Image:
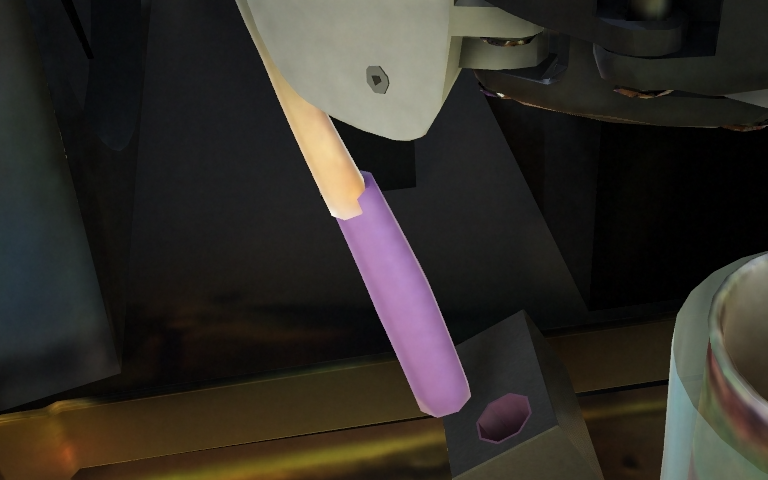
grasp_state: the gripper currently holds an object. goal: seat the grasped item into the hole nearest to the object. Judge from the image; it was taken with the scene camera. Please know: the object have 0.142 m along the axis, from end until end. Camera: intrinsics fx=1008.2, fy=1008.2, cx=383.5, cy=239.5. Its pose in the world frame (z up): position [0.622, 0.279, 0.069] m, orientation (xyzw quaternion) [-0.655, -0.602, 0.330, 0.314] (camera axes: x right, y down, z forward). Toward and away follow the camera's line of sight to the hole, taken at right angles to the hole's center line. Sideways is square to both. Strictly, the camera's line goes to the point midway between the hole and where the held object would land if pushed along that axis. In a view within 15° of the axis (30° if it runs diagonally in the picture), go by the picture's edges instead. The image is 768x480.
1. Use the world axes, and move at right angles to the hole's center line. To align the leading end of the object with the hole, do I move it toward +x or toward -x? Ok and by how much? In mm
1.6 mm +x
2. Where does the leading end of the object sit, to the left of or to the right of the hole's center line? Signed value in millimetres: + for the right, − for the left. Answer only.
-7.4
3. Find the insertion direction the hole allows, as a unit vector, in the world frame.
[0.06, 0.50, -0.86]
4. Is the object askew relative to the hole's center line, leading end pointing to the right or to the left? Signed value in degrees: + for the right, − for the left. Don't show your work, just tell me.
-13
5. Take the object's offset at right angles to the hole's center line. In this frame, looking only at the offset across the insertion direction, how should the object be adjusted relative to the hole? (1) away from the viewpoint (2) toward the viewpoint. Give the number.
2
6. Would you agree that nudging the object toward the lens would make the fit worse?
No
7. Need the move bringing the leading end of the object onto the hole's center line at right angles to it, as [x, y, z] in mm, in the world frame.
[1.6, 7.4, 4.4]
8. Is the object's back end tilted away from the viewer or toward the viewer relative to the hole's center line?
toward
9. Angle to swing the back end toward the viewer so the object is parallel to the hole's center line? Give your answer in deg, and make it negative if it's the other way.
-9
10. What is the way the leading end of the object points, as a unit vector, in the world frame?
[0.00, 0.26, -0.97]
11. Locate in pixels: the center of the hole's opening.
(503, 417)
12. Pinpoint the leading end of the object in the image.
(444, 396)
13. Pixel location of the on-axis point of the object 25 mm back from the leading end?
(413, 318)
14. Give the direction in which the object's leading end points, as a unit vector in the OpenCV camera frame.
[0.31, 0.76, 0.57]
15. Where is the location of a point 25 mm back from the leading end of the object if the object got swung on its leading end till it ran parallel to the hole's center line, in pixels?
(385, 325)
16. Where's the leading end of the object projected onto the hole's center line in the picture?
(477, 385)
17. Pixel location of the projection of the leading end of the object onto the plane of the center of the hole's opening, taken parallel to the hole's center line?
(471, 428)
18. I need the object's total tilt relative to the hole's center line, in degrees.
15
